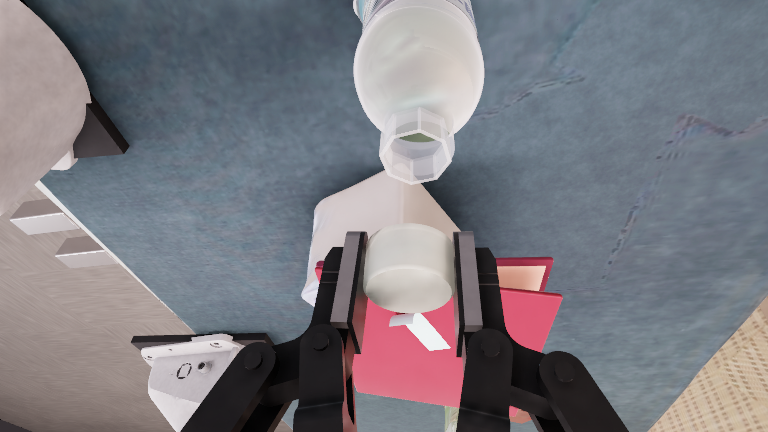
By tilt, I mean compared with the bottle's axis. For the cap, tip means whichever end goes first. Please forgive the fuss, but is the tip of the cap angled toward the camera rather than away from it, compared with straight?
Yes
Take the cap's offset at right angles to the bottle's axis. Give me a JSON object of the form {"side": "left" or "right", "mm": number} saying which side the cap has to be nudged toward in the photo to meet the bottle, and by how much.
{"side": "right", "mm": 2}
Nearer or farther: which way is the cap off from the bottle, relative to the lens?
Farther
